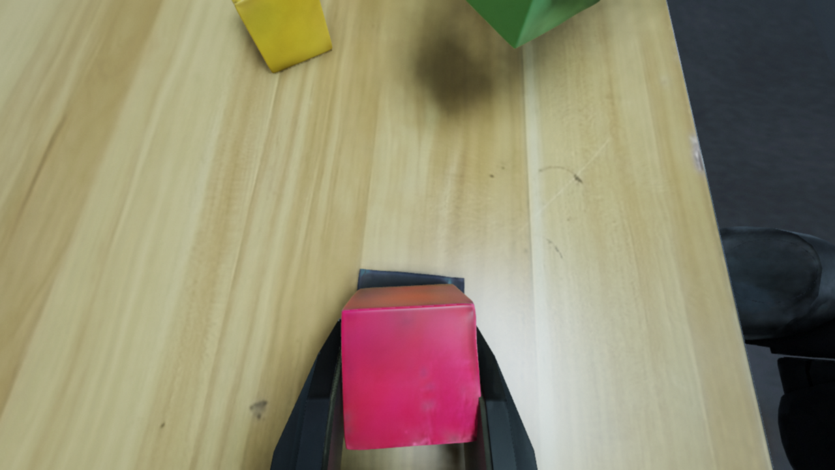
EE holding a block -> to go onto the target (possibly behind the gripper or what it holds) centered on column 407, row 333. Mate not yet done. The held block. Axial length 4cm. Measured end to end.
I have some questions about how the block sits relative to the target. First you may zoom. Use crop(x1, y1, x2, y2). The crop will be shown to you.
crop(230, 190, 510, 470)
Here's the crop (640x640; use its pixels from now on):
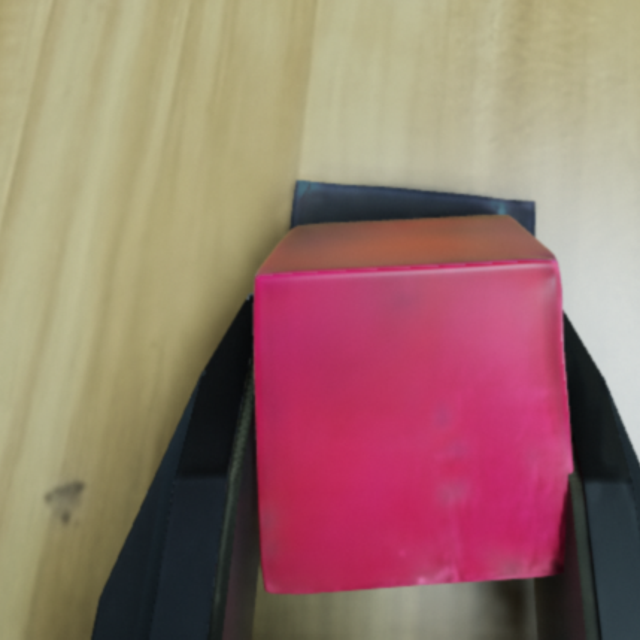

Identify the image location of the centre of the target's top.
(406, 328)

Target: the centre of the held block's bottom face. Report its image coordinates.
(408, 329)

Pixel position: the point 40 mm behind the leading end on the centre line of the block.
(418, 422)

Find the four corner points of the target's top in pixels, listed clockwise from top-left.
(293, 179), (537, 193), (533, 496), (259, 480)

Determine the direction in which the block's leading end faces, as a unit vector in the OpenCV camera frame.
[-0.06, 0.04, 1.00]

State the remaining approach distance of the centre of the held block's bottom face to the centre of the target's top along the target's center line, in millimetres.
Can't tell exactly when looking along the axis: probably 3 to 18 mm. A look from the side would help.

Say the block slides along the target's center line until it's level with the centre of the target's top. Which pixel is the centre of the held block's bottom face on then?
(408, 327)

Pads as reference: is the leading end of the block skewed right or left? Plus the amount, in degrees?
Left, 1°

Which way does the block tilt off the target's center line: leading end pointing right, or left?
Left

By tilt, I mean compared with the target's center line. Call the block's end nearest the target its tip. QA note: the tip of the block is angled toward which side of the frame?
Left

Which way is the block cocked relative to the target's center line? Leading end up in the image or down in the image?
Up

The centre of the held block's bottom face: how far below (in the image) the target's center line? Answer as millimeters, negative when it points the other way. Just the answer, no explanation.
0

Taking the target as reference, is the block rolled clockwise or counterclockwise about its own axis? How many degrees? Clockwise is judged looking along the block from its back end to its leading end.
Counterclockwise, 6°

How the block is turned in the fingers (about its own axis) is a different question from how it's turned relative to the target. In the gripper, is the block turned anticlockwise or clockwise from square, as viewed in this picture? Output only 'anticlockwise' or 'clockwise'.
anticlockwise

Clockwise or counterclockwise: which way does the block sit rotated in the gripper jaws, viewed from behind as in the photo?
Counterclockwise
